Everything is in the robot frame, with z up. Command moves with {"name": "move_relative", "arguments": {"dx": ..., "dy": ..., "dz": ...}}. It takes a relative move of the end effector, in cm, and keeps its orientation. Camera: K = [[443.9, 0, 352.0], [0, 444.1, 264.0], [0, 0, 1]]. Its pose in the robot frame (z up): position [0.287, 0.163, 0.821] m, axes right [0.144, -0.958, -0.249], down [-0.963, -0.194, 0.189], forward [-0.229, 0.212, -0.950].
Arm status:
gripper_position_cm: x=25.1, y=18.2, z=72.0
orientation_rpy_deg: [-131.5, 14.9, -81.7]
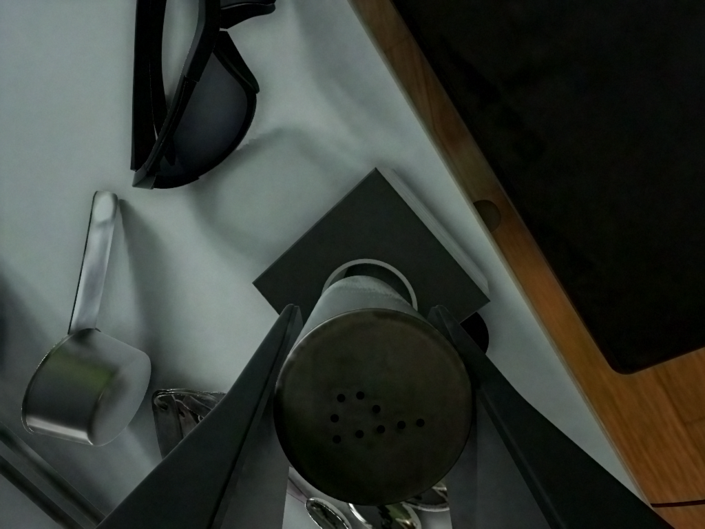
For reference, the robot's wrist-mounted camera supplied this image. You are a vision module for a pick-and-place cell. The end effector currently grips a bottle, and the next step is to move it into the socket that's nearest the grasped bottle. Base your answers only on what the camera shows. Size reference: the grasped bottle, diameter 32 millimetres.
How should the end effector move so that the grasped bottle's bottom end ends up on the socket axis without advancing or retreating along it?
{"name": "move_relative", "arguments": {"dx": 0.2, "dy": 0.0, "dz": 0.0}}
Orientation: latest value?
[-131.5, 14.9, -81.7]
